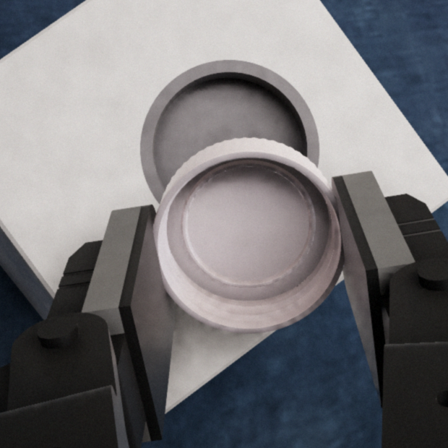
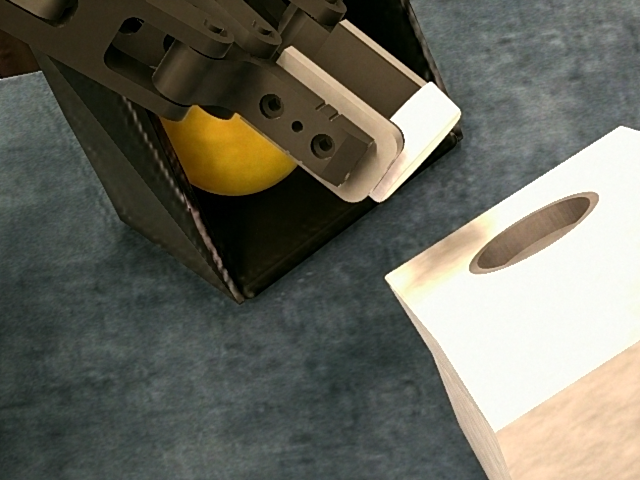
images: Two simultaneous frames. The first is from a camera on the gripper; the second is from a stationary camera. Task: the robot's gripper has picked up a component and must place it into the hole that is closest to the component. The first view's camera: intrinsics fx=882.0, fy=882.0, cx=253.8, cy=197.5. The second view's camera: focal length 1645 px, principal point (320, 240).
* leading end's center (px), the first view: (248, 222)
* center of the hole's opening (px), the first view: (230, 149)
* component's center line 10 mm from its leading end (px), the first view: (249, 242)
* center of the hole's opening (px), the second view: (533, 232)
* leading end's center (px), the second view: (421, 158)
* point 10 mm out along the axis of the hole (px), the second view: (513, 199)
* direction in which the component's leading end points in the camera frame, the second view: [0.73, 0.68, -0.06]
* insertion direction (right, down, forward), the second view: [0.53, 0.83, 0.19]
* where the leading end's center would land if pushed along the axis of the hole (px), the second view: (480, 256)
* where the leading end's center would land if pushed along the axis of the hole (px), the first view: (237, 224)
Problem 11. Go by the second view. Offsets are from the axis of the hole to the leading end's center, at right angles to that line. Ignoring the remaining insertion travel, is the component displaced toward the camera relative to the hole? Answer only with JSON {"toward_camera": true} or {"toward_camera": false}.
{"toward_camera": false}
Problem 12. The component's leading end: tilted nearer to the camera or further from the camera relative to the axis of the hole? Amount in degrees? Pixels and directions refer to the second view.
nearer, 13.3°
